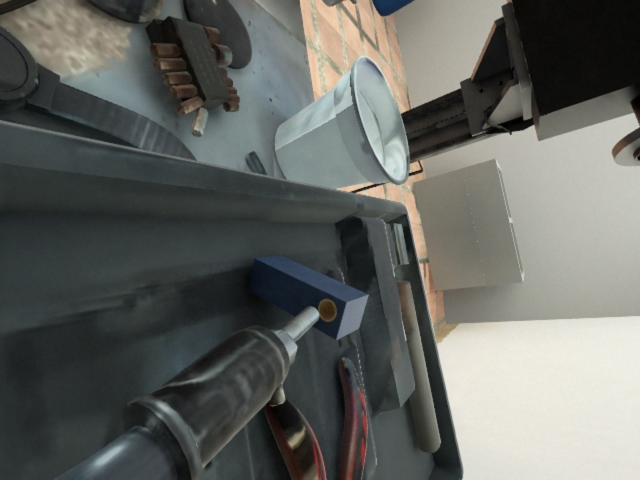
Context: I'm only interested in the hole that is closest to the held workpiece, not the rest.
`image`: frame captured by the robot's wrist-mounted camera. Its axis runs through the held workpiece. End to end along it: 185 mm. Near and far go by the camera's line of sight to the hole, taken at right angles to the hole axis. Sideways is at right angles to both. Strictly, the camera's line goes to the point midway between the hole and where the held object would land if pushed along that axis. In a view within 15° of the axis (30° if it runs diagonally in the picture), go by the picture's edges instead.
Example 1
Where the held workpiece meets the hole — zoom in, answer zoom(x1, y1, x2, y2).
zoom(260, 260, 360, 360)
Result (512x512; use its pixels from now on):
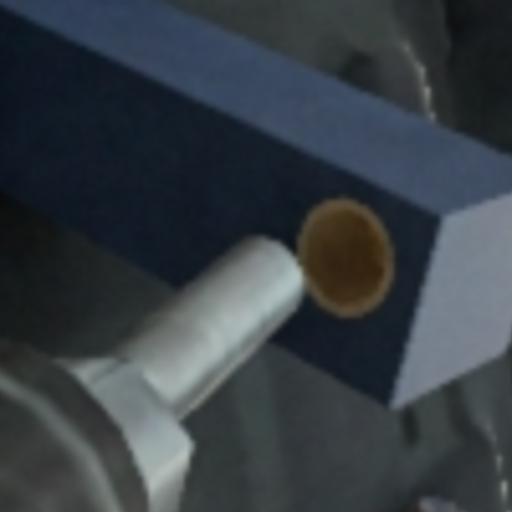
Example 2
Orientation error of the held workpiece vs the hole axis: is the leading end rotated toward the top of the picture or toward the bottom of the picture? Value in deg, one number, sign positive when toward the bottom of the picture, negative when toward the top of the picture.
-13
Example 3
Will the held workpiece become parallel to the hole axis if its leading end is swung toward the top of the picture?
No
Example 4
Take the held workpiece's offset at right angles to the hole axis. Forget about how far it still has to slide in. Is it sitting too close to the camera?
Yes
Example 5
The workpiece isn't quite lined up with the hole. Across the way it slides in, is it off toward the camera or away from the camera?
toward
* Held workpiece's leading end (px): (269, 273)
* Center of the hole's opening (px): (344, 257)
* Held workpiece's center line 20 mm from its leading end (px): (144, 380)
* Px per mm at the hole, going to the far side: 8.6
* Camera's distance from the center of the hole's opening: 16.2 cm
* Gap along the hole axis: 15 mm
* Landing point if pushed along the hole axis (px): (358, 242)
